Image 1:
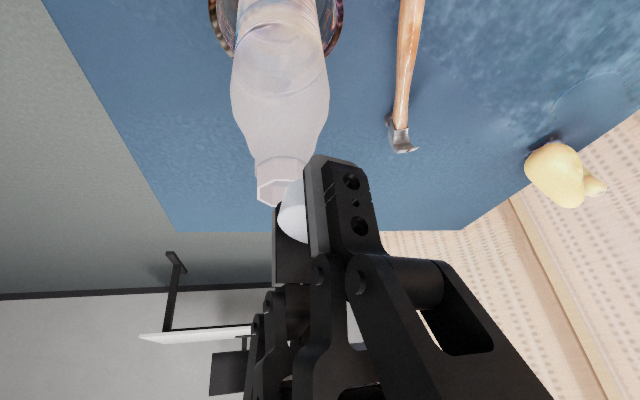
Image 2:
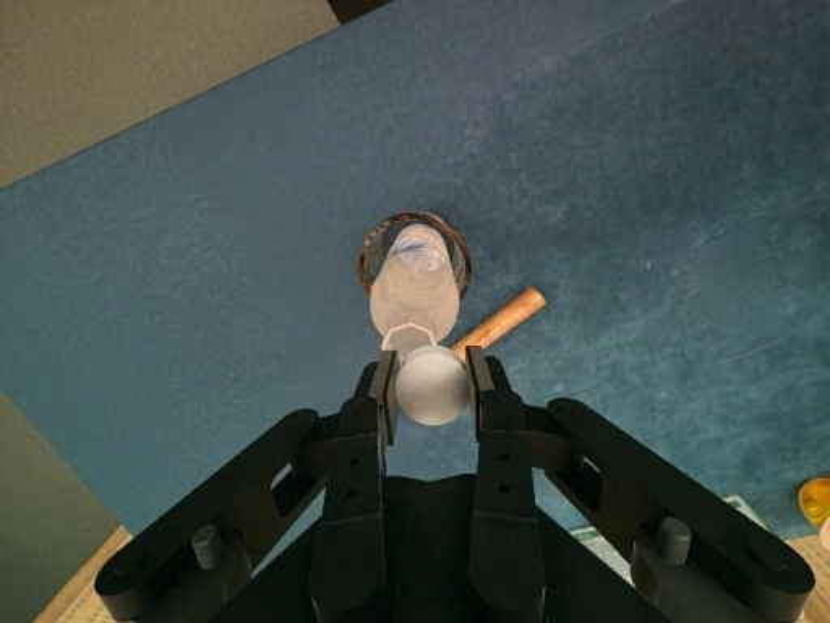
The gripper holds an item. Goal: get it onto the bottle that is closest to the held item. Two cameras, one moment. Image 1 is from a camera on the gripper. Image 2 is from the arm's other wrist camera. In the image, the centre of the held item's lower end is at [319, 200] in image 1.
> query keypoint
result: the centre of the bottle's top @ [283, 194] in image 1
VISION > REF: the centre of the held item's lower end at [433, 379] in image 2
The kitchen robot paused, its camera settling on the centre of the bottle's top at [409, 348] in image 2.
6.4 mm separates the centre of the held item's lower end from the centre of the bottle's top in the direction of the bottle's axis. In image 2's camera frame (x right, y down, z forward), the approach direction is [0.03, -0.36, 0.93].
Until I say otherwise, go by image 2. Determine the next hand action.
Swing the item's back end 2° right and 15° away from the camera, pivoting on its leading end. Shift the item 11 mm left and 11 mm towards the camera. Then push it straight on.
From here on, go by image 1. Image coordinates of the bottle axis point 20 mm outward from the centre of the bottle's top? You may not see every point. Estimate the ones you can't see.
[285, 236]
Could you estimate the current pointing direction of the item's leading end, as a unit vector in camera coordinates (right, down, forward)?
[0.14, -0.80, 0.58]
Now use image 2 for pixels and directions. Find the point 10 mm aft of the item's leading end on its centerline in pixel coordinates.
[432, 386]
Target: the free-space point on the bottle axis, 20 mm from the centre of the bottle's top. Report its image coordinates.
[407, 371]
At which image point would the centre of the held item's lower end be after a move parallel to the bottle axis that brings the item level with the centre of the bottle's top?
[432, 371]
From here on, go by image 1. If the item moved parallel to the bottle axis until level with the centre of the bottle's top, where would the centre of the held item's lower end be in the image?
[318, 187]
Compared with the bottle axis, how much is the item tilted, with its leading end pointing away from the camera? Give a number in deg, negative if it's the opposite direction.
6
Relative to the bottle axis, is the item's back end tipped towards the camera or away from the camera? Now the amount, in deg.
Towards, 6°
